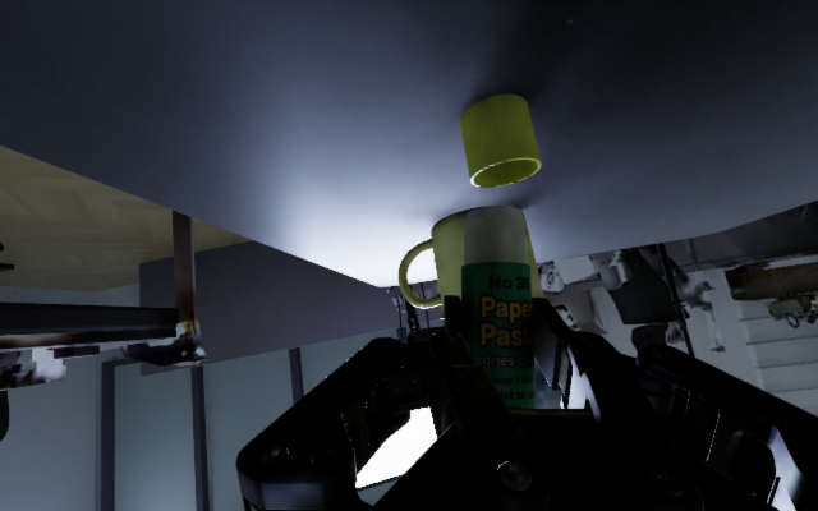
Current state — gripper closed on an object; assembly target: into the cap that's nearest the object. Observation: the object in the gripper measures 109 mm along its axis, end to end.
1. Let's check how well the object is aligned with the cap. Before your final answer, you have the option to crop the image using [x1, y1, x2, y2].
[290, 110, 610, 430]
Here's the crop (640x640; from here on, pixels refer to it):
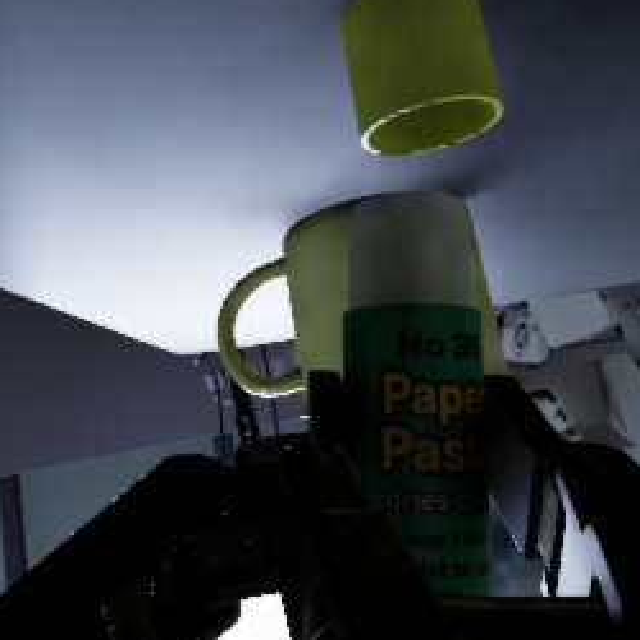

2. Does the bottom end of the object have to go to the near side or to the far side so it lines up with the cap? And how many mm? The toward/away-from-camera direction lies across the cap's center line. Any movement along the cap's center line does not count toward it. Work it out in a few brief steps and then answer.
Leading end at (407, 206), cap at (431, 128)
Gap along the axis ≈ 14.0 mm
Pushed straight in, it lands at (396, 148)
Its miss has a component of 11.6 px to the far side
Scale that way ≈ 1.49 px/mm
Offset = 11.6 / 1.49 = 7.8 mm
=> near side, 7.8 mm

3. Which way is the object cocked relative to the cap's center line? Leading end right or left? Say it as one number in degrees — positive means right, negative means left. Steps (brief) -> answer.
Leading end at (407, 206)
50 mm back along its center line: (413, 430)
If it were straight, that would be at (452, 427)
The difference has a component of 38.2 px left
At about 4.78 px/mm, that's 38.2 / 4.78 = 8.0 mm
Its back end leans asin(8.0 / 50) = 9° that way, so its leading end points right
=> 9

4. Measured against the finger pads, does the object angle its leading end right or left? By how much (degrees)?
0°

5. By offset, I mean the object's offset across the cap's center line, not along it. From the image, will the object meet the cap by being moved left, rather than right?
No
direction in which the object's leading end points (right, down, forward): [0.02, -0.98, 0.18]
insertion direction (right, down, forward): [-0.15, -0.97, 0.18]
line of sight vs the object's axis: 73°
